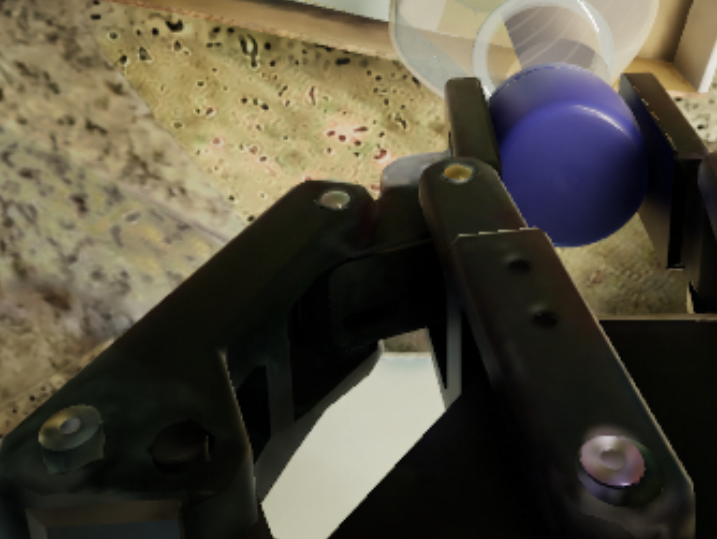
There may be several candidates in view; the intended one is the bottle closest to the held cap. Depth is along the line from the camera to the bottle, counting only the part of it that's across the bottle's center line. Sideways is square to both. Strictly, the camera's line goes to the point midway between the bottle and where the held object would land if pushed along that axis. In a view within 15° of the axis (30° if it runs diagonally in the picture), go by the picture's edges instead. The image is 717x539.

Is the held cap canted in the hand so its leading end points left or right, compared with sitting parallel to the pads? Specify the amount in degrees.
0°
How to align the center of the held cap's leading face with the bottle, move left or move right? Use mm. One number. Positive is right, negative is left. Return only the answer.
4.5
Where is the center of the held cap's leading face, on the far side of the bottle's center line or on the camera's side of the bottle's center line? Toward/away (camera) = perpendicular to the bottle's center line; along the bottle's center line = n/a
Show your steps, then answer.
Leading end at (550, 129), bottle at (557, 90)
Gap along the axis ≈ 11.2 mm
Pushed straight on, it lands at (541, 105)
Its miss has a component of 8.1 px away from the camera
Scale that way ≈ 4.28 px/mm
Offset = 8.1 / 4.28 = 1.9 mm
So: far side
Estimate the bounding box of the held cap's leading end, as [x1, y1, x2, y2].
[477, 60, 622, 195]
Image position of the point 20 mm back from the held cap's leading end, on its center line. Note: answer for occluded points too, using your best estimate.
(569, 175)
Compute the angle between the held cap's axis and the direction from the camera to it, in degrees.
26°
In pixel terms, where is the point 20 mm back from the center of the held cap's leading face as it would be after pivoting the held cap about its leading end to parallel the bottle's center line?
(570, 179)
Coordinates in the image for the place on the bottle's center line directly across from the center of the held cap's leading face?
(568, 113)
